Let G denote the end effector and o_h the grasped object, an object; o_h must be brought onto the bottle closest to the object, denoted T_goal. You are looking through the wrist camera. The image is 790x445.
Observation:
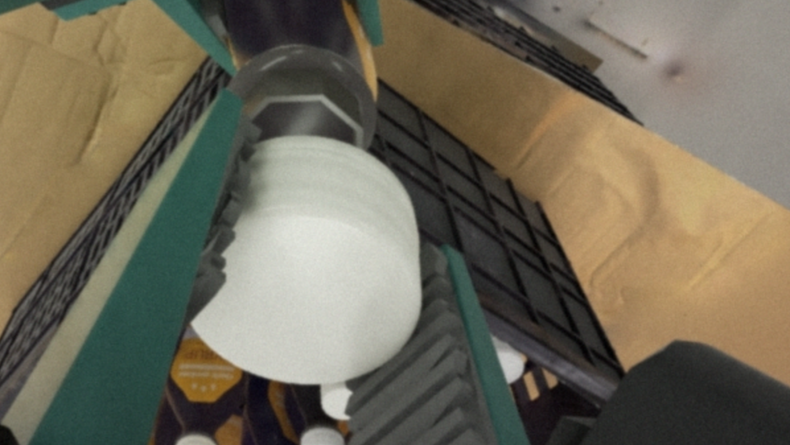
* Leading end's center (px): (306,225)
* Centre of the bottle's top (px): (298,154)
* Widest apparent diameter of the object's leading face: 215 px
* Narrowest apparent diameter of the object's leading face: 169 px
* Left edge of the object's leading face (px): (201,218)
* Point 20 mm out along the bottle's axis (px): (296,204)
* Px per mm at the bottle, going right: 4.4
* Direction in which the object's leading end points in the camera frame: [0.11, -0.49, 0.87]
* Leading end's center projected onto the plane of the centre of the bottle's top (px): (307,126)
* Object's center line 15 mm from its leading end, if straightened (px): (306,283)
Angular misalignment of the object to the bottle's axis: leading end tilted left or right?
Right
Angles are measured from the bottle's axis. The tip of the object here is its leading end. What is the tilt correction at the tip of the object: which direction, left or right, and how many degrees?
Left, 4°
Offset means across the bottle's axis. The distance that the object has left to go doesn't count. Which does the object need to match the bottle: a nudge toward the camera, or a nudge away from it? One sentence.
It needs a nudge away from the camera.
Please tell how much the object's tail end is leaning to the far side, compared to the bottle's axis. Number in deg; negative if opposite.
3
